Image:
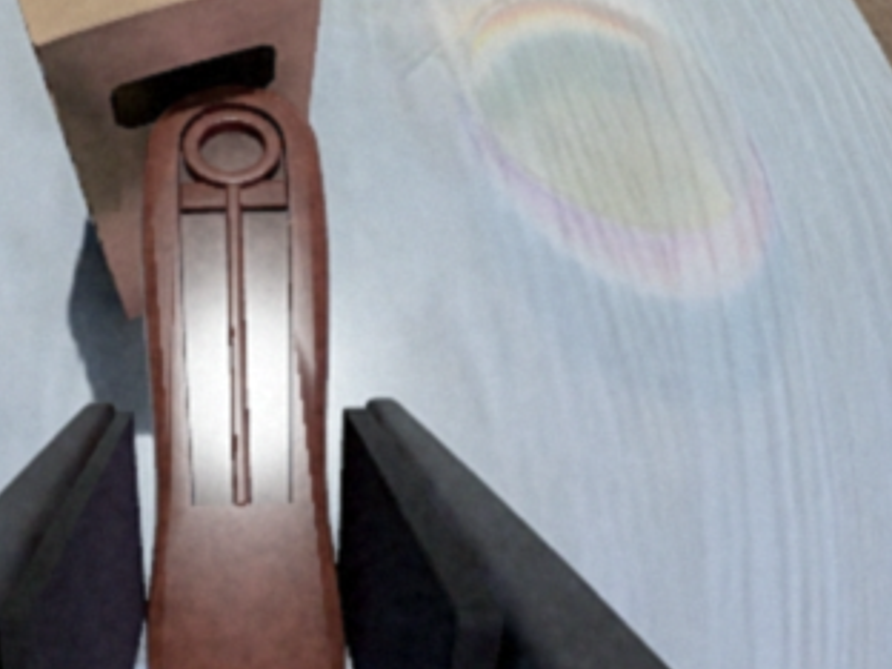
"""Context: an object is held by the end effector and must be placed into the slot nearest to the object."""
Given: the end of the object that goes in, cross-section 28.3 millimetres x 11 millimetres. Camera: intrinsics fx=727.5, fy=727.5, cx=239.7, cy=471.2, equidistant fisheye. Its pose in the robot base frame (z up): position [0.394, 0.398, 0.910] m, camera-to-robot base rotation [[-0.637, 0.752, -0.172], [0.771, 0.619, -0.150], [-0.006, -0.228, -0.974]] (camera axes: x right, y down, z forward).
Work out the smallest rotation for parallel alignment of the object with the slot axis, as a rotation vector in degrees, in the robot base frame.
[0, 0, 20]
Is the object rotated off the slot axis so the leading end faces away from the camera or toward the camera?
away
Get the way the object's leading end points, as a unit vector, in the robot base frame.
[-0.76, -0.66, -0.01]
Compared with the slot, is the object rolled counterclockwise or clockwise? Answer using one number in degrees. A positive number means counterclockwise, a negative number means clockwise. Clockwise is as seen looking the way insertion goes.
0
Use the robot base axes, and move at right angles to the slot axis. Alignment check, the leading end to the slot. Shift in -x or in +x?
+x
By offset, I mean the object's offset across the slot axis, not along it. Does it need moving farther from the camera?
No.
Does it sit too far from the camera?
Yes.
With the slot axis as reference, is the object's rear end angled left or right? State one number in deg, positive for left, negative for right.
19
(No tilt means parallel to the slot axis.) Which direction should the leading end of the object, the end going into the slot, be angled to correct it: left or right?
left
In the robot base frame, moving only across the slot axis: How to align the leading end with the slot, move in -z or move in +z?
+z
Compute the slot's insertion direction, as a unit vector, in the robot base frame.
[-0.49, -0.87, 0.00]
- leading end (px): (230, 99)
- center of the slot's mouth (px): (195, 86)
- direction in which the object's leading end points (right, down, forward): [-0.02, -0.97, 0.23]
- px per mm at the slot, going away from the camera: 3.8
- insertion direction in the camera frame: [-0.36, -0.91, 0.22]
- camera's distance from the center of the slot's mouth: 12.9 cm
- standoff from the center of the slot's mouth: 1.6 mm
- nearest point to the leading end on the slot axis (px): (198, 92)
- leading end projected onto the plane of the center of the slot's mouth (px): (227, 93)
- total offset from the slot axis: 7.0 mm
